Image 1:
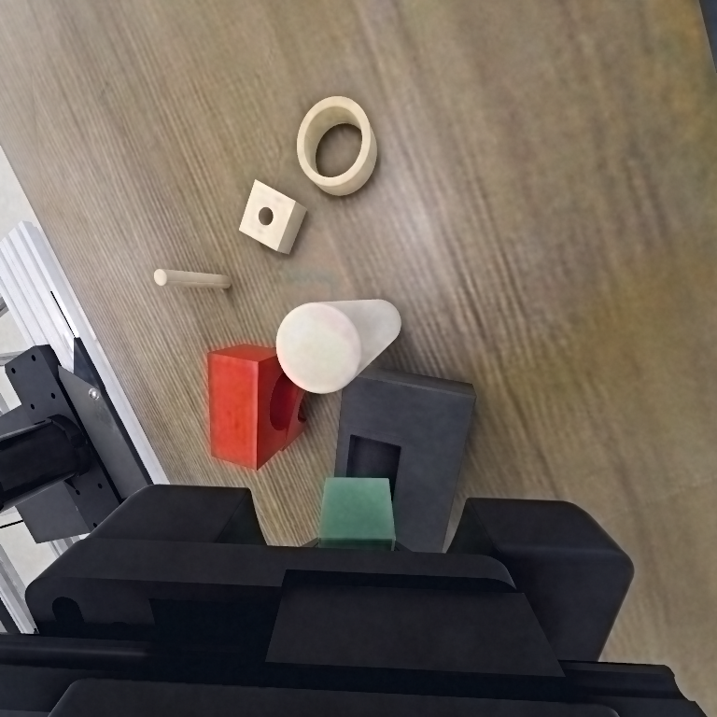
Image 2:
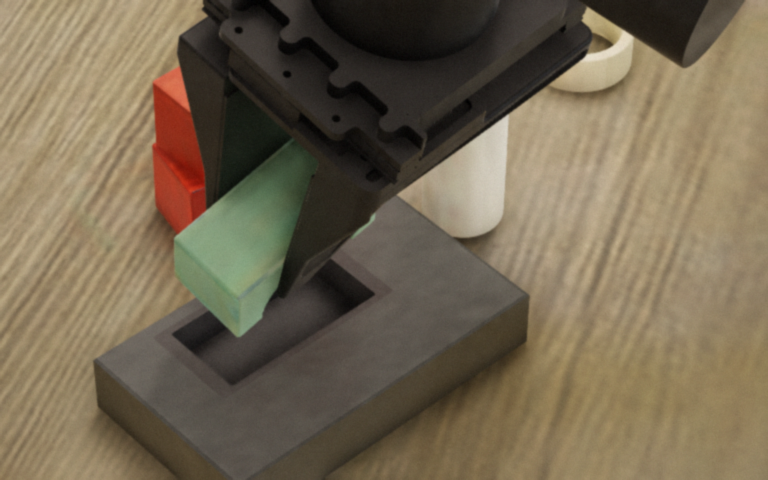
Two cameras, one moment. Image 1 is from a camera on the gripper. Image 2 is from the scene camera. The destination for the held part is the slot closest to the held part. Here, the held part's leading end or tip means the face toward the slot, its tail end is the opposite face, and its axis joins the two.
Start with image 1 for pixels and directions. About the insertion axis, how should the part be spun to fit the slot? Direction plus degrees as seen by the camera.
CW 3°

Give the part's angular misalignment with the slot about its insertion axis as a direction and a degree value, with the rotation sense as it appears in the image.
anticlockwise 3 deg

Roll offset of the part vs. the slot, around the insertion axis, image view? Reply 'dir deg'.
ccw 3

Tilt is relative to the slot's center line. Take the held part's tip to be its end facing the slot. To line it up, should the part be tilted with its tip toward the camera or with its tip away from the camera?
Tilt it 9° with its tip away from the camera.

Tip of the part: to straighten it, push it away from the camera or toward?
Away

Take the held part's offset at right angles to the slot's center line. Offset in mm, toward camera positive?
1.4 mm

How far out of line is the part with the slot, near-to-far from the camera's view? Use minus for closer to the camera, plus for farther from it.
-1.4 mm

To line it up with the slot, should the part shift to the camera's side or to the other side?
the other side

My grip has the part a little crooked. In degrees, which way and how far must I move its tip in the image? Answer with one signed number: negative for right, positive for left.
-19°

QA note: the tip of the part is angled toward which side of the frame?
Left

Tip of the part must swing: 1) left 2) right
2
